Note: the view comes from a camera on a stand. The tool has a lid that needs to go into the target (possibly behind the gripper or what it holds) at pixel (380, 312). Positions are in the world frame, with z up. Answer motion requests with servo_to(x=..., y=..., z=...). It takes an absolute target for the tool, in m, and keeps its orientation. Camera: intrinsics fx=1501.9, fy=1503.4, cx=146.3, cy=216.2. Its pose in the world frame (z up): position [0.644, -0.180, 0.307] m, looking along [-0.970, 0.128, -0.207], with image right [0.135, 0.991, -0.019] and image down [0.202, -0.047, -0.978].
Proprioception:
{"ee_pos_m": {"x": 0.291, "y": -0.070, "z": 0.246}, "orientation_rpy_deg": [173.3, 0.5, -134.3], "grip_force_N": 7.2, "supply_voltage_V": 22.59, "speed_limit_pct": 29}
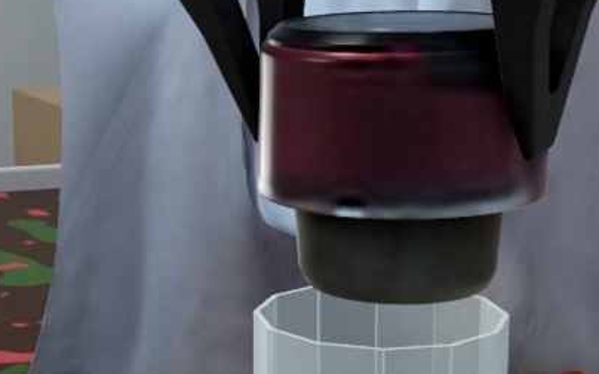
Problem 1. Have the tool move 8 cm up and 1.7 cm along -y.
servo_to(x=0.291, y=-0.087, z=0.326)
